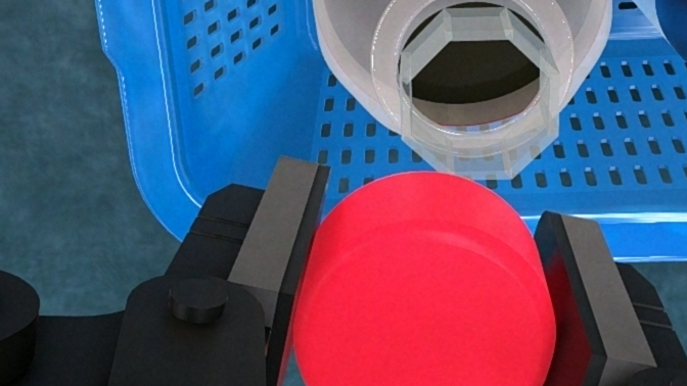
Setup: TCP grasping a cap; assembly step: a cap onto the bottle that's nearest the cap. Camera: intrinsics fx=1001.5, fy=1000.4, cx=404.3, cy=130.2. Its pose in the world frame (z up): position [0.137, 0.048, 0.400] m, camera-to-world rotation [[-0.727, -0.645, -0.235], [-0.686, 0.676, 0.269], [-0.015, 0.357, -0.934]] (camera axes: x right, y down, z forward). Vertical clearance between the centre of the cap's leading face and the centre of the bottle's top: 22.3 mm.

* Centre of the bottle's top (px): (480, 107)
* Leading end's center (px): (422, 274)
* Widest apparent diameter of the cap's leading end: 233 px
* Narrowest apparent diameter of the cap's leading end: 205 px
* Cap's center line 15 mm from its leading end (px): (424, 339)
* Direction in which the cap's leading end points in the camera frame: [0.00, -0.35, 0.94]
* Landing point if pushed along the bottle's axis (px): (422, 199)
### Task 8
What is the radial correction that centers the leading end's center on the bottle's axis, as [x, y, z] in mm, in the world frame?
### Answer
[4.0, -16.0, 0.0]
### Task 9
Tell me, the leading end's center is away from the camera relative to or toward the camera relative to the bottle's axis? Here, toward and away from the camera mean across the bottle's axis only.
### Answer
Away
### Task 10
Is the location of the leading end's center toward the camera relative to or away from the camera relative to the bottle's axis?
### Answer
Away
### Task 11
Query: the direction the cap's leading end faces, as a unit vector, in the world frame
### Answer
[0.00, 0.02, -1.00]
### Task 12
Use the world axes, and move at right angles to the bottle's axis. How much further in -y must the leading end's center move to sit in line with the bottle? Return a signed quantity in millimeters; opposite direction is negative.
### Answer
+16.0
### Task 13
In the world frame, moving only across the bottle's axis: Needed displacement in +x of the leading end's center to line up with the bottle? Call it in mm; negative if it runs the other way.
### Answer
+4.0
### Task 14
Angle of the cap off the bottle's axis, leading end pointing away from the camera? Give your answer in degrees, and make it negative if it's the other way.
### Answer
+0.4
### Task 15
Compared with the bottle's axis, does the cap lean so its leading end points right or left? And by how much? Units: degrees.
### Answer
Left, 0.8°
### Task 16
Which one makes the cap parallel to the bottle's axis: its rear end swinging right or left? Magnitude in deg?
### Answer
Left, 0.8°
